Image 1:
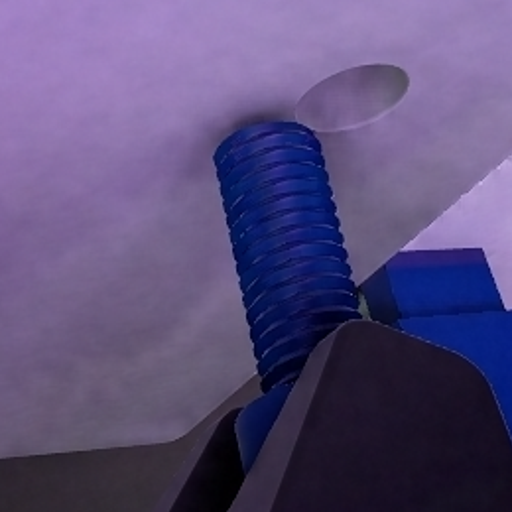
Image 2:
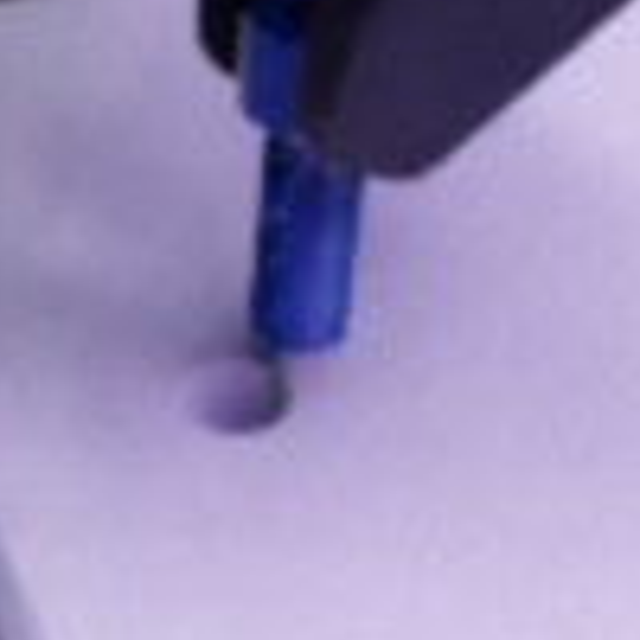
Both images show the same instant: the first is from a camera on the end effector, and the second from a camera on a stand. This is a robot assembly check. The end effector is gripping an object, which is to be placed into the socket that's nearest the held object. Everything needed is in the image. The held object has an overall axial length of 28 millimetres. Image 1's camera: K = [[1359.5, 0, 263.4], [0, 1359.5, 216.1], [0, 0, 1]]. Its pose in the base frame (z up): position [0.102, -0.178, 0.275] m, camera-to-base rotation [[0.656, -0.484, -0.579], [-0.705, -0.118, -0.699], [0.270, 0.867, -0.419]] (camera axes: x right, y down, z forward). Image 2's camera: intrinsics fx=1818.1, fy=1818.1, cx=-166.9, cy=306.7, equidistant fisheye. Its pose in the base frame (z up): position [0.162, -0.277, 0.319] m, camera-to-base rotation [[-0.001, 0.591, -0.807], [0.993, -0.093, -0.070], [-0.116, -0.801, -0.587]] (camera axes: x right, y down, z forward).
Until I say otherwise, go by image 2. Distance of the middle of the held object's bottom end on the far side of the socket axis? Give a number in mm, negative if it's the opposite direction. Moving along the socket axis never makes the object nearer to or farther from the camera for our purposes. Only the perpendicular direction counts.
5.9

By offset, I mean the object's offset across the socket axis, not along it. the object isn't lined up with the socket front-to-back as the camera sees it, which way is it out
back, away from the camera

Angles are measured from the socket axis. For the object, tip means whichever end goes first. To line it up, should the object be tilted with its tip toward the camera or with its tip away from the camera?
Tilt it 3° with its tip away from the camera.

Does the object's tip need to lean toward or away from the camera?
It needs to lean away from the camera.
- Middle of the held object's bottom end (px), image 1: (266, 148)
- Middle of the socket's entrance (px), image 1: (352, 100)
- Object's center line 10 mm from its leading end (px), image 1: (295, 267)
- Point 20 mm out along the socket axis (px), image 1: (436, 334)
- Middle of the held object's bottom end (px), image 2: (298, 327)
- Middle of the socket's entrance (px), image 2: (235, 395)
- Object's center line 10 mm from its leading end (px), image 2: (307, 223)
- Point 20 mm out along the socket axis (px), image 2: (239, 185)
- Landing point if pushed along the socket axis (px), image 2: (296, 352)
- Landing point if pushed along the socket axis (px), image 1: (256, 119)

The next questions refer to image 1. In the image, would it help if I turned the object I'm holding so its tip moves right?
No

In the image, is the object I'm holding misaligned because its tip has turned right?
Yes
